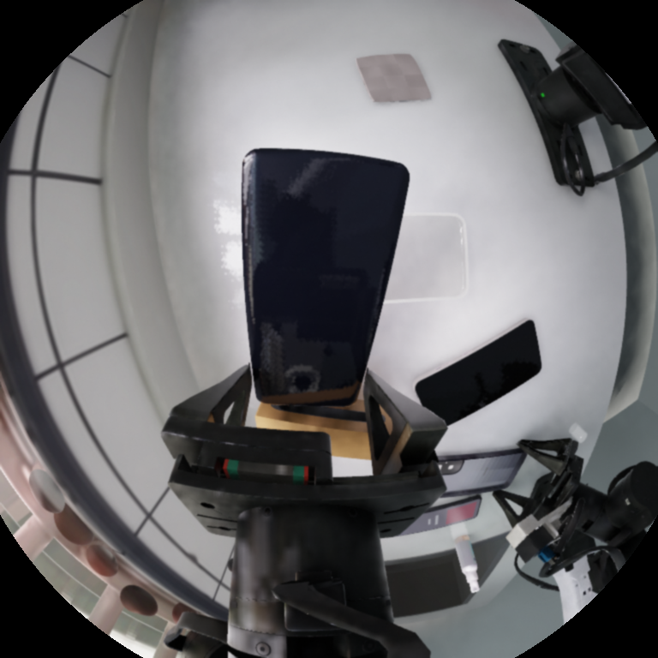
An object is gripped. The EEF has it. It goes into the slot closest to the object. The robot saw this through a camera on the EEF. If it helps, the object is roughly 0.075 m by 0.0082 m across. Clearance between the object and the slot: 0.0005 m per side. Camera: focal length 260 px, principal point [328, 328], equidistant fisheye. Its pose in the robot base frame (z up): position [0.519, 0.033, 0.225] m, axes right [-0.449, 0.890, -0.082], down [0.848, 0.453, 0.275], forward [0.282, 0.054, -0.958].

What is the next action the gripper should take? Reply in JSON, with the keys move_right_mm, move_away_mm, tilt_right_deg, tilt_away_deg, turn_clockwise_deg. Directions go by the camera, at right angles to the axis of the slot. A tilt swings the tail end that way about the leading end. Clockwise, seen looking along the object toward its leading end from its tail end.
{"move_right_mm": 16.8, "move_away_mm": -5.0, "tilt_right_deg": -1, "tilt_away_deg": 6, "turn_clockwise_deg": 10}
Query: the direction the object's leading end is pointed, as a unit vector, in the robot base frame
[0.89, 0.30, -0.33]
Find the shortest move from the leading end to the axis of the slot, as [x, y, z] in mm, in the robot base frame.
[-5.1, 16.4, 3.7]
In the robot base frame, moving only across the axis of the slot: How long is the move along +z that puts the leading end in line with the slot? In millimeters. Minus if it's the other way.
+4
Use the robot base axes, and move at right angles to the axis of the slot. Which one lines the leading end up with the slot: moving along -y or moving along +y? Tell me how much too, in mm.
+y, 16 mm
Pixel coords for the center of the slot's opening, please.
[328, 412]
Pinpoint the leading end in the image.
[306, 403]
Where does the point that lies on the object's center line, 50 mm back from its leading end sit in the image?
[309, 354]
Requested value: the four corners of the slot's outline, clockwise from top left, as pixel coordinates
[279, 400], [378, 413], [378, 423], [276, 409]
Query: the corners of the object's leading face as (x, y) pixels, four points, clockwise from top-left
[262, 398], [350, 401], [351, 408], [261, 404]
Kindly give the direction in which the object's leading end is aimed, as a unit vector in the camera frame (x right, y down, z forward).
[-0.10, 0.80, 0.59]
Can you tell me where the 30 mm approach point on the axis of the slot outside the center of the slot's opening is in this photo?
[332, 383]
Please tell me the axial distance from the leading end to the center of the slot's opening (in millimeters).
2 mm
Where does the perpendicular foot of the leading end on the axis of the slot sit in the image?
[328, 410]
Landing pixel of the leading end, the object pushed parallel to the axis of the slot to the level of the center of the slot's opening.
[306, 405]
